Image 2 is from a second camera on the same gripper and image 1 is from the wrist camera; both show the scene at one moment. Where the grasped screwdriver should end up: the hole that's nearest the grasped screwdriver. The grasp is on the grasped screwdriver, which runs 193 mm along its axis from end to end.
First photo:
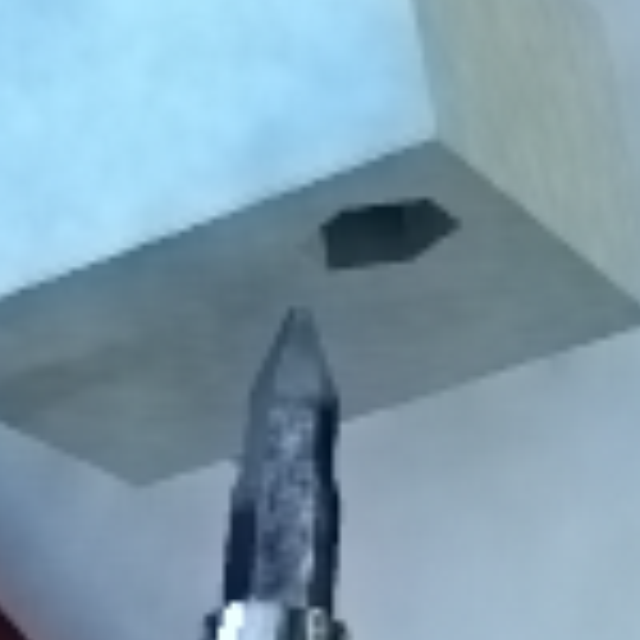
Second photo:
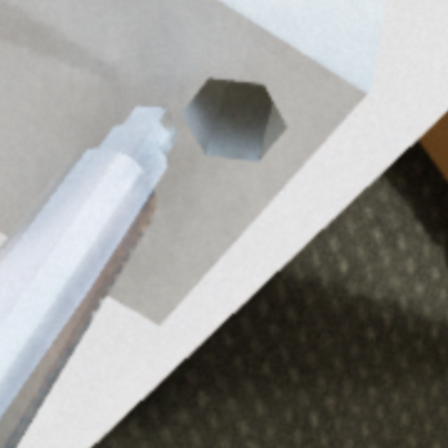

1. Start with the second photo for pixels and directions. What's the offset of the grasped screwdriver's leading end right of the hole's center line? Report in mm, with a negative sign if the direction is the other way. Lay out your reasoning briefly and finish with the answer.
Leading end at [164, 111], hole at [233, 120]
Gap along the axis ≈ 2.5 mm
Pushed straight in, it lands at [168, 97]
Its miss has a component of 69.1 px left
Scale that way ≈ 10.2 px/mm
Offset = 69.1 / 10.2 = 6.8 mm
Answer: -6.8
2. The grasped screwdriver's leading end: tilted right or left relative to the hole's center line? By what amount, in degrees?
6 degrees right
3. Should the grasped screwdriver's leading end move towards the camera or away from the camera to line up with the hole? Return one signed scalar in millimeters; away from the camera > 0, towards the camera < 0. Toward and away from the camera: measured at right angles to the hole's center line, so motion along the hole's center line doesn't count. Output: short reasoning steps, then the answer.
The second photo: leading end at [164, 111], hole at [233, 120]
The first photo: leading end at [300, 311], hole at [377, 235]
Let g be the gap along the axis, d the offset away from the second photo's camera, and s the offset to the right in the second photo
s ≈ -6.8 mm
In the second photo it looks 0.7 mm out along the axis: 0.56 g + 0.83 d + 0.04 s = 0.7
In the first photo it looks 3.9 mm out along the axis: 0.91 g + 0.31 d - 0.26 s = 3.9
Solving: g = 2.5 mm, d = -0.5 mm
Answer: +0.5
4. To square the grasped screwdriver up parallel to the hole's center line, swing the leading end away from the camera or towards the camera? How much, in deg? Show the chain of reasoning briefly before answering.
Leading end at [164, 111]
30 mm back along its center line: [77, 238]
If it were straight, that would be at [96, 309]
The difference has a component of 56.5 px towards the camera
At about 9.27 px/mm, that's 56.5 / 9.27 = 6.1 mm
Its back end leans asin(6.1 / 30) = 12° that way, so its leading end points away from the camera
Answer: 12 degrees towards
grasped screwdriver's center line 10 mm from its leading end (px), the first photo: [289, 455]
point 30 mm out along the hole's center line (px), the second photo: [178, 318]
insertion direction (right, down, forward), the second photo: [0.27, -0.70, 0.66]
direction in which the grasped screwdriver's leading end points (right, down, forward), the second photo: [0.34, -0.52, 0.79]
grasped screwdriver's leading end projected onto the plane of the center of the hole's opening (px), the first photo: [295, 276]
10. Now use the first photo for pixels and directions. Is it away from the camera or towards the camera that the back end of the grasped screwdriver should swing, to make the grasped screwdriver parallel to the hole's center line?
away
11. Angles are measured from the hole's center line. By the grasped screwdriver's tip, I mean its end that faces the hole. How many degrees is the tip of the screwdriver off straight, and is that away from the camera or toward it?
5°, away from the camera
